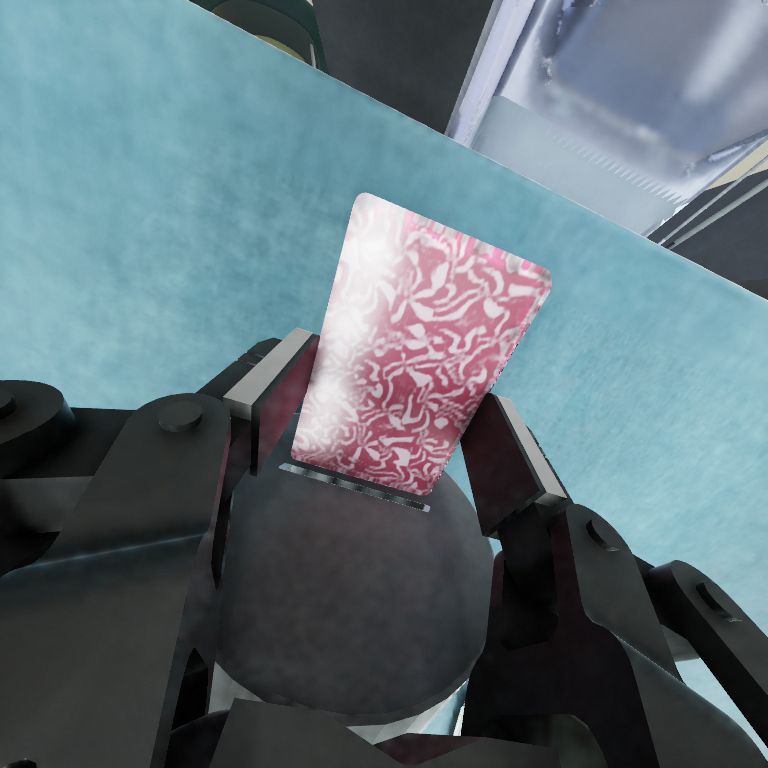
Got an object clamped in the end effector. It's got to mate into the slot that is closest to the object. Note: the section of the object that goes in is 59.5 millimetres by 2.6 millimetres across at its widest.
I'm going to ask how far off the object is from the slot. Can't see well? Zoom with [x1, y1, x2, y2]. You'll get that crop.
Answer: [220, 190, 650, 620]
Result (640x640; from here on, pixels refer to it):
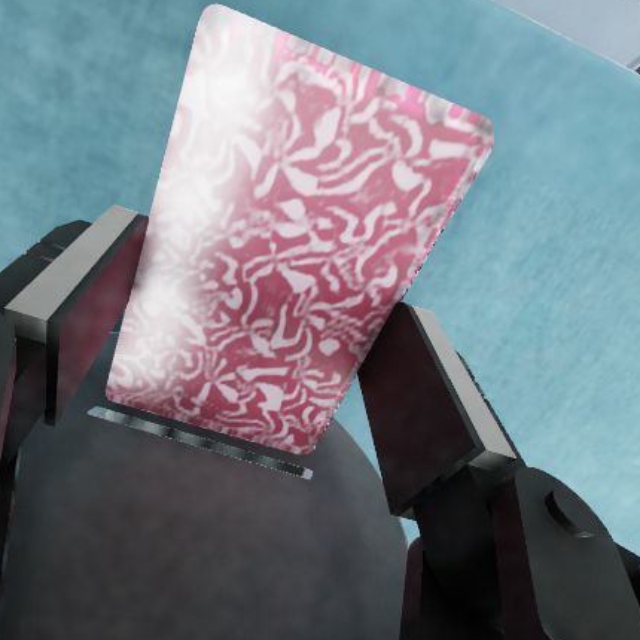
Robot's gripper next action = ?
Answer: Swing the object's tail end 4° away from the camera, pivoting on its leading end. Then push it straight in.
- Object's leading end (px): (211, 429)
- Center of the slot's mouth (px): (205, 443)
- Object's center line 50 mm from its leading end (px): (281, 266)
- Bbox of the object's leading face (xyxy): [108, 398, 304, 458]
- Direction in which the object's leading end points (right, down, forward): [-0.35, 0.87, 0.36]
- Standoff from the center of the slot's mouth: 5.0 mm
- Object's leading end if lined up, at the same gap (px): (211, 429)
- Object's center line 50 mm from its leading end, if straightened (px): (281, 263)
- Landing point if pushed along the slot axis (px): (205, 443)
